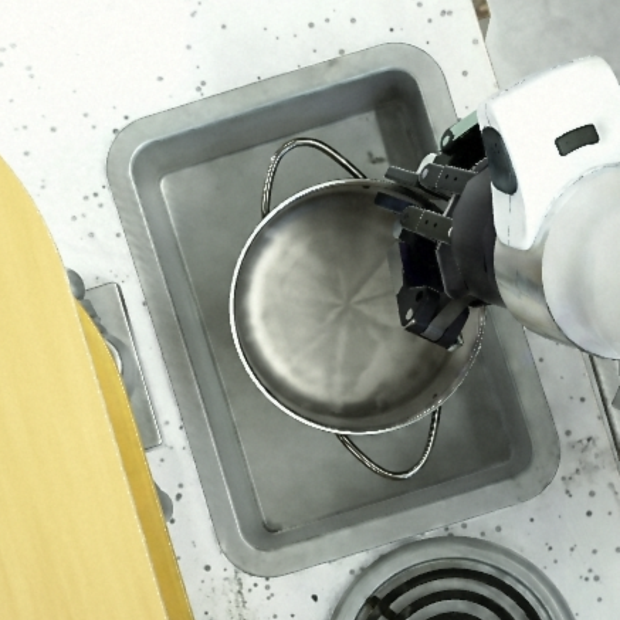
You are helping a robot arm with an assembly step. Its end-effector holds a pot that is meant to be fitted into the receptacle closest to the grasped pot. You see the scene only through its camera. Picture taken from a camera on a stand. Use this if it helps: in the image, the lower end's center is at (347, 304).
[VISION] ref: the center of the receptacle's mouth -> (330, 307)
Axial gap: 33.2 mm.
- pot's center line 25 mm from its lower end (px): (351, 305)
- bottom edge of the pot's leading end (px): (347, 405)
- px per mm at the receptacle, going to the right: 1.9
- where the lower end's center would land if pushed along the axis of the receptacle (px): (347, 309)
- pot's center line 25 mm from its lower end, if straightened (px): (347, 300)
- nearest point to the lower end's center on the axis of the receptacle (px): (330, 301)

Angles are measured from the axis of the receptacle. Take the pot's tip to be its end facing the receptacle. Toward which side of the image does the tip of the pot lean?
Left

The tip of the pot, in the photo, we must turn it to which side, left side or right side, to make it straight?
right

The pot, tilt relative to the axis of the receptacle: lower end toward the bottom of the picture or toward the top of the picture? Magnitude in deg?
6° up

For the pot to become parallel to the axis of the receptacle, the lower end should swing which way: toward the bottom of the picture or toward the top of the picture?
down

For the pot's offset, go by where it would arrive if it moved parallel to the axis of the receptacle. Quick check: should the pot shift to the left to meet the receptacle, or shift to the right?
It should shift to the left.

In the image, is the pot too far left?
No
